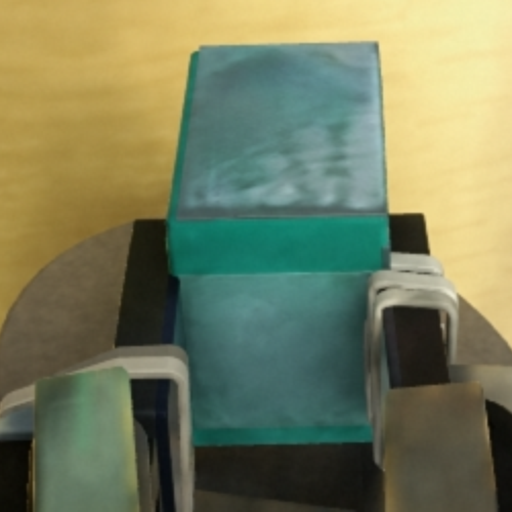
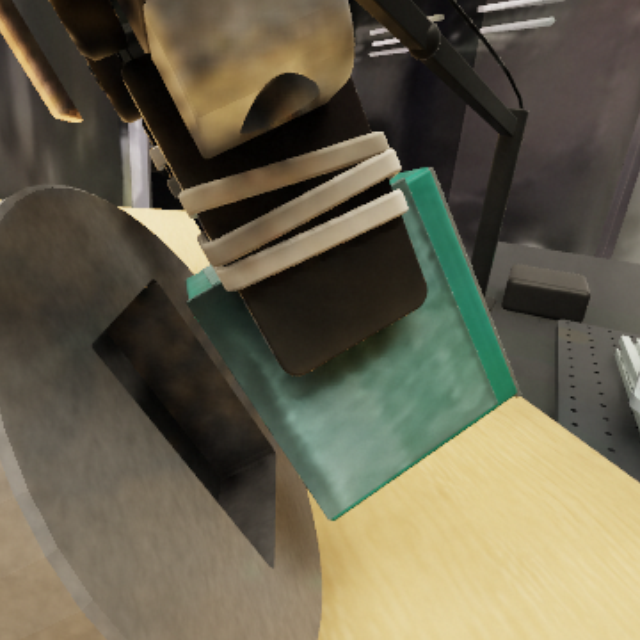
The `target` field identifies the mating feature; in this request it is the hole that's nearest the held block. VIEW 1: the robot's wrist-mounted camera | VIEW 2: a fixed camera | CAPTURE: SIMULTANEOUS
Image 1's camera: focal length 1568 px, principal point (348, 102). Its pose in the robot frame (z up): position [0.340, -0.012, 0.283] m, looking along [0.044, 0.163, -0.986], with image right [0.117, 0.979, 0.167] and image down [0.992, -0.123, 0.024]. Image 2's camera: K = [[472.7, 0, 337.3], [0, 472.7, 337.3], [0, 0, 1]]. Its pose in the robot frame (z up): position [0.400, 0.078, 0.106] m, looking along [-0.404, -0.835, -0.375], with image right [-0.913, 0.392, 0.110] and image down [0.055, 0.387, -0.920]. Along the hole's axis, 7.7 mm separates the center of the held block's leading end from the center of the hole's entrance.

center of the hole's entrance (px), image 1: (281, 385)
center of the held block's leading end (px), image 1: (294, 345)
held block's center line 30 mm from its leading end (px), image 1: (283, 170)
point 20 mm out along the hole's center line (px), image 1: (312, 279)
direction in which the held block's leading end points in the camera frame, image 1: [0.03, 0.84, 0.54]
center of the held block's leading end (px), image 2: (252, 394)
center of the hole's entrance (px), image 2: (210, 414)
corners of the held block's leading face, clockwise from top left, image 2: (181, 278), (292, 449), (332, 527), (185, 302)
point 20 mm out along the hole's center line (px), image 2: (319, 359)
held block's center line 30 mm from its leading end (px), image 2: (403, 300)
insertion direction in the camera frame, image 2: [-0.89, 0.45, 0.08]
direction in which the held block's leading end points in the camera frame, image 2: [-0.84, 0.52, -0.17]
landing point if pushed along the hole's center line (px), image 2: (210, 415)
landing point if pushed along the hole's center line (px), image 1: (282, 385)
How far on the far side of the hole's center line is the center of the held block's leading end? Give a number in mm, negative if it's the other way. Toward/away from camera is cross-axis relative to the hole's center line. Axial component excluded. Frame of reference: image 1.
0.1
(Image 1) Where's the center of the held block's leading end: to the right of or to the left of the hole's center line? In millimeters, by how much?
right, 0.1 mm
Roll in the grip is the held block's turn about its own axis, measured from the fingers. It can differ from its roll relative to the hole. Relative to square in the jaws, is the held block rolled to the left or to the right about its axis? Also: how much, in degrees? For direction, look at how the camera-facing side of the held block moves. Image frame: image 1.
left, 1°
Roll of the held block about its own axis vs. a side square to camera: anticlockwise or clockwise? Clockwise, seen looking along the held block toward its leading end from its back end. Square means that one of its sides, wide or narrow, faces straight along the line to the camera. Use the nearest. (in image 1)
clockwise
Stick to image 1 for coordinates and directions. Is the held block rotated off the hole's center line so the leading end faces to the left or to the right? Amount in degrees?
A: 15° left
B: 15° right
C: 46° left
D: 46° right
B
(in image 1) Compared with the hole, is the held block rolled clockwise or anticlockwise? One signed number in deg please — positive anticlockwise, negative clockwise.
-2
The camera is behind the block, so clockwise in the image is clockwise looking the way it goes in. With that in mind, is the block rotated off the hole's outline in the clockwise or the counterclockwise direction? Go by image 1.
It's rotated off in the clockwise direction.
